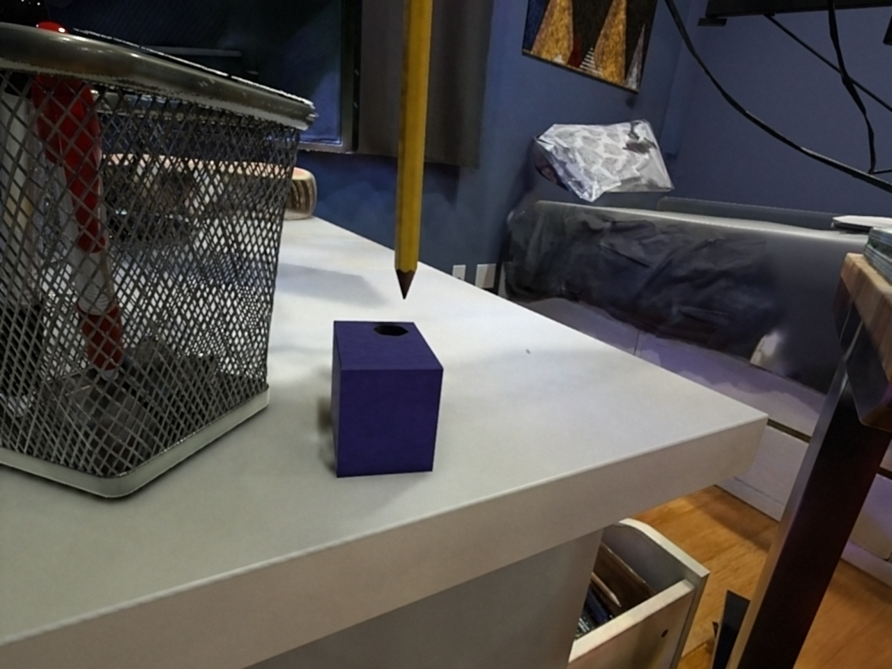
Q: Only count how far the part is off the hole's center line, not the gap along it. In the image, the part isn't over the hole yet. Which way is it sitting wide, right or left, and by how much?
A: Right, 4.0 mm
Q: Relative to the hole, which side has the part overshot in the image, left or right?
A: Right
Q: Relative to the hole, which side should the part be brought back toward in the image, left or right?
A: Left
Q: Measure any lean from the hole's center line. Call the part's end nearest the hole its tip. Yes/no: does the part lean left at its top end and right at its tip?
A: yes
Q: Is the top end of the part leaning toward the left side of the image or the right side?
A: Left side
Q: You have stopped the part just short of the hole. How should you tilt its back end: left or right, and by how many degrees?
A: Right, 2°
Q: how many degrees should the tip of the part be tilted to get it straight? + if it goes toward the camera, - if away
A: +2°
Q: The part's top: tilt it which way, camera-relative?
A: Away from the camera.
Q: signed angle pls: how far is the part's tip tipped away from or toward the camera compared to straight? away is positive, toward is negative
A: +2°
